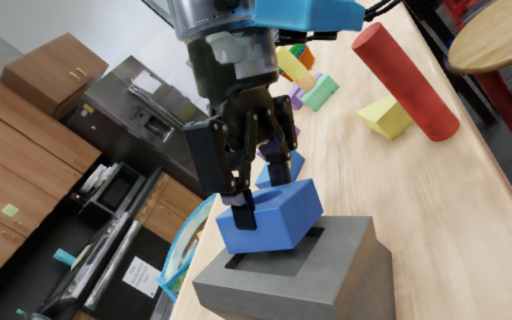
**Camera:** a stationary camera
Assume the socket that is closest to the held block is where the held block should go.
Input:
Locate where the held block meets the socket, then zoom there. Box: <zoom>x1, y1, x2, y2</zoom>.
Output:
<zoom>160, 120, 360, 320</zoom>
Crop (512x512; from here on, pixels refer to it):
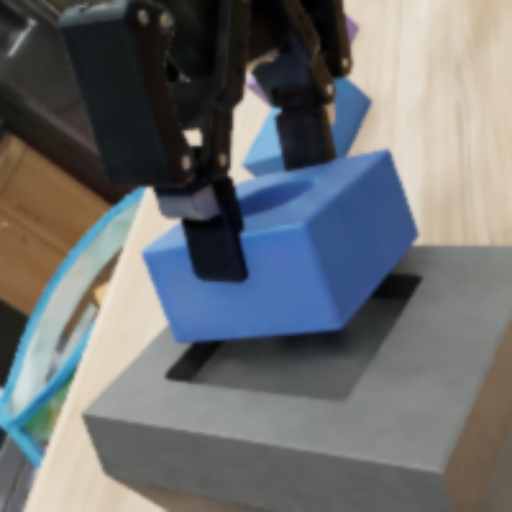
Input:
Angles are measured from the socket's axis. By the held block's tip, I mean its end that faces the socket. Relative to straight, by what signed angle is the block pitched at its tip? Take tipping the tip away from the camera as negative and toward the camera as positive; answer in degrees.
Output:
+8.8°
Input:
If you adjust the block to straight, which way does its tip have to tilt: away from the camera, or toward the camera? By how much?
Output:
Away from the camera, 8.8 degrees
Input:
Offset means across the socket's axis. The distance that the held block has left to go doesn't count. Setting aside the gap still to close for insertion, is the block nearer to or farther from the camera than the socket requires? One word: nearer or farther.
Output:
farther
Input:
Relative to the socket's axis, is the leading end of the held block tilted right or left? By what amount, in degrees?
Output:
Right, 4.2°
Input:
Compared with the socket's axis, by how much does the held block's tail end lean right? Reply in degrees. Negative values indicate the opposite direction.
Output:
-4.2
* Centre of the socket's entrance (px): (296, 325)
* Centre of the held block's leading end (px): (300, 288)
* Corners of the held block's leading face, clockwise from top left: (171, 345), (270, 257), (423, 234), (342, 331)
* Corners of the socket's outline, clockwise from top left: (260, 269), (425, 275), (345, 402), (159, 379)
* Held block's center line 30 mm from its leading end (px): (273, 217)
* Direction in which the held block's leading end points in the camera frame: [0.35, 0.93, 0.12]
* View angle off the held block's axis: 70.7°
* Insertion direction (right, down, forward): [0.27, 0.92, 0.27]
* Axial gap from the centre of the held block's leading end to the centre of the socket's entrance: 10.1 mm
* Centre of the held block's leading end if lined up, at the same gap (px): (289, 302)
